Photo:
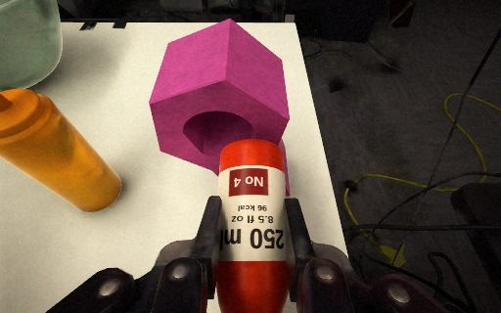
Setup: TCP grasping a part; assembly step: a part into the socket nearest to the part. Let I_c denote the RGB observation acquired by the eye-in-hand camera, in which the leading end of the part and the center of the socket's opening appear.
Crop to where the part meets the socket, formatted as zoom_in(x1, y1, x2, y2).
zoom_in(130, 33, 410, 313)
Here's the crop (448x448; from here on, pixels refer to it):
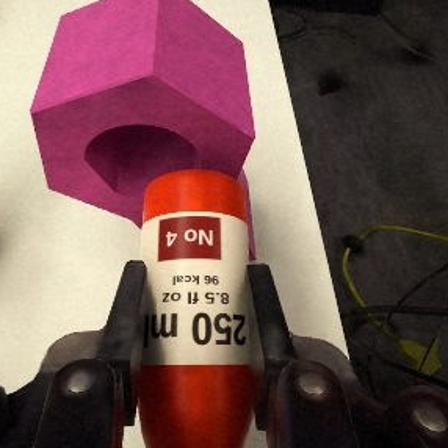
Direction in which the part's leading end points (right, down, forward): [-0.01, -0.92, 0.40]
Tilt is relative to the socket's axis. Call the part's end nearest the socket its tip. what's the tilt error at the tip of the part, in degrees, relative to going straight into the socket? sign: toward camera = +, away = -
+11°
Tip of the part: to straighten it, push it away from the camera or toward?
Away
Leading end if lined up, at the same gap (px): (142, 176)
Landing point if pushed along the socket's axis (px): (194, 177)
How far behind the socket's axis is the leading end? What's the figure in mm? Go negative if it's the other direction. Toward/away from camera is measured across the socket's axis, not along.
5.2
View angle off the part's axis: 65°
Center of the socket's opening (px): (143, 166)
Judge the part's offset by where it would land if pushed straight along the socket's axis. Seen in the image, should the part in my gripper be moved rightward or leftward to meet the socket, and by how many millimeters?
Leftward, 16.9 mm
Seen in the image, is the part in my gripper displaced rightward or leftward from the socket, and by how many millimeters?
Rightward, 16.9 mm
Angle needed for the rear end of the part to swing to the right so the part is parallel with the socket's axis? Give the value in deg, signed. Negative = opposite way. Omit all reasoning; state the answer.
-1
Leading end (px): (194, 187)
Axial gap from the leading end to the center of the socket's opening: 4.2 mm
